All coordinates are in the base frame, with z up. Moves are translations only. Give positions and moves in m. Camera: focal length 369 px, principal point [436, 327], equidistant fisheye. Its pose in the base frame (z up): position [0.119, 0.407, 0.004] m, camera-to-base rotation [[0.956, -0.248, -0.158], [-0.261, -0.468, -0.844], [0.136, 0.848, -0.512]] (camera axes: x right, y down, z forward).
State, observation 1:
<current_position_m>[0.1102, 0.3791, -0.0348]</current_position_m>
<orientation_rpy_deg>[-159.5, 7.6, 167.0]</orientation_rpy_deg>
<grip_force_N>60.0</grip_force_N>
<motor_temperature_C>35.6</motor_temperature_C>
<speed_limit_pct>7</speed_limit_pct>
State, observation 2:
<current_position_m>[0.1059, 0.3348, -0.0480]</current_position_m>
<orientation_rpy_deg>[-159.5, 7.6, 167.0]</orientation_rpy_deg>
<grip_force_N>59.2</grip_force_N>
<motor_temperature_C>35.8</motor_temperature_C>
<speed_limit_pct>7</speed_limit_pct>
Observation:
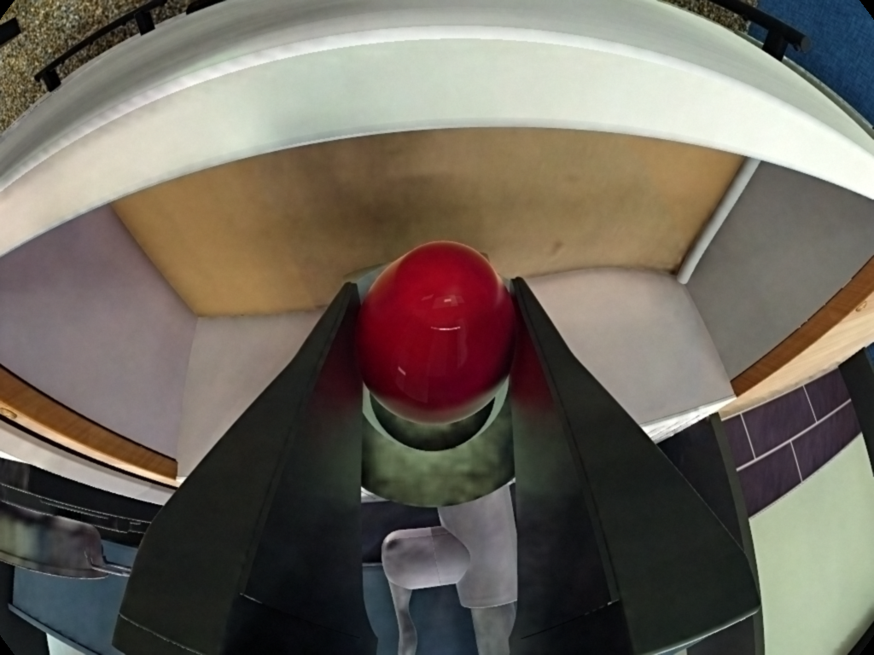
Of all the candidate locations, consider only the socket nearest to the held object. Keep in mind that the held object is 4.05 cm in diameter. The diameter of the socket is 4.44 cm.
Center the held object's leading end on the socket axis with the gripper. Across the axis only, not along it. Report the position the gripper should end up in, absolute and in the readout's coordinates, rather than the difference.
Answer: [0.1046, 0.3343, -0.0440]

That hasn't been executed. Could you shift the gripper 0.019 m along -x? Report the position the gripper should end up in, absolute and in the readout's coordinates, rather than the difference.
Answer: [0.0869, 0.3348, -0.0480]
